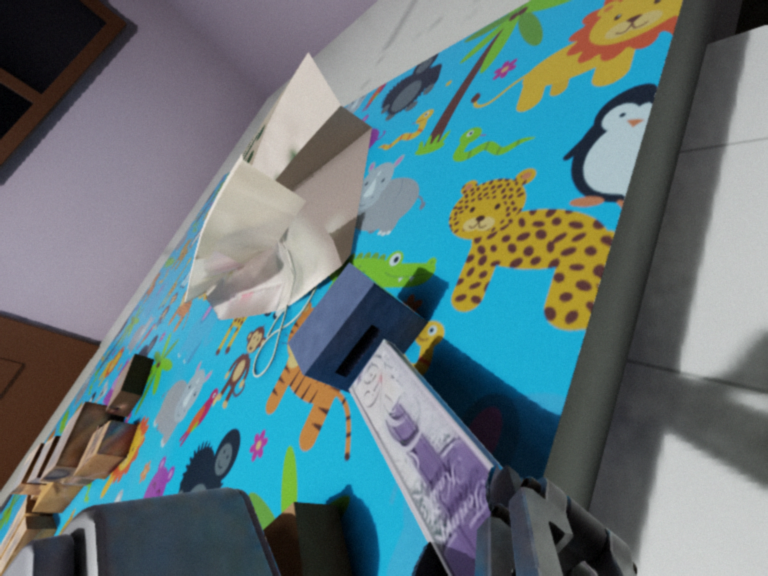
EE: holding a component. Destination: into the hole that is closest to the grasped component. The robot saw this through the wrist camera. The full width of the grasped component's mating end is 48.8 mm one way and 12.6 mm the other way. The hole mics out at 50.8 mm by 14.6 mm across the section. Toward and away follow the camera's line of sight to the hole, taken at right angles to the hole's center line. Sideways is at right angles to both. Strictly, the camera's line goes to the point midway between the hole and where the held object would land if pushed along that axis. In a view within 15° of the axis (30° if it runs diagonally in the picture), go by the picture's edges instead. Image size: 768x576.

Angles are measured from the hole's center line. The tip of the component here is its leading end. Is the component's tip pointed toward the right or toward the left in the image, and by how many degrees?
Toward the right, 2°
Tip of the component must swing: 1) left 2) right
1
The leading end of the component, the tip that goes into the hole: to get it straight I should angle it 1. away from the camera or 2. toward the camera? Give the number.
2
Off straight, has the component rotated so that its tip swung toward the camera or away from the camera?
Away from the camera
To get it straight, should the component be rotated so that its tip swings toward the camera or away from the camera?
Toward the camera
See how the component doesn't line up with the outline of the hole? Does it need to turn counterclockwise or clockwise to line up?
clockwise
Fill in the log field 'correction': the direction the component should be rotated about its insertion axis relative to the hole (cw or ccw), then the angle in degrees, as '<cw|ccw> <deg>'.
cw 3
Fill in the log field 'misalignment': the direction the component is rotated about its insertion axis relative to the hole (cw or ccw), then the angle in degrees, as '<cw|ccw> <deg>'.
ccw 3
